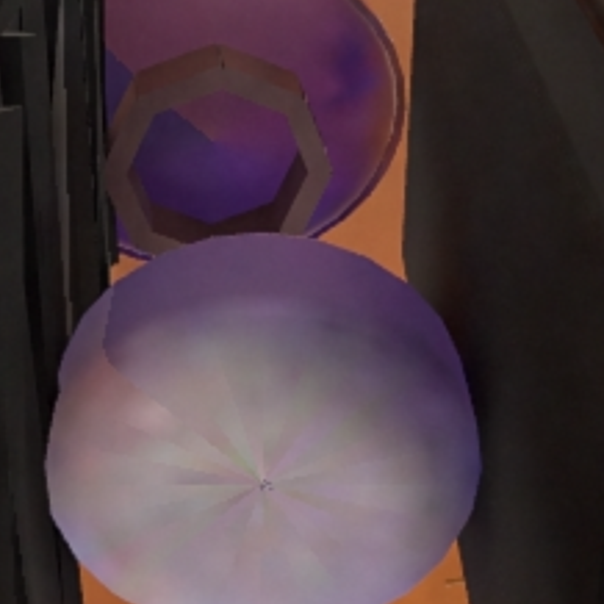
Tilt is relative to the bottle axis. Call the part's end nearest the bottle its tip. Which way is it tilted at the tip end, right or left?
right
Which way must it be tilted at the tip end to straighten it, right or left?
left
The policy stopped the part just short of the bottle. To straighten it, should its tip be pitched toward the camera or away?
Its tip should be pitched toward the camera.
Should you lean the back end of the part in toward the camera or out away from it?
away
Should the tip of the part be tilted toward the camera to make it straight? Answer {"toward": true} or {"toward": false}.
{"toward": true}
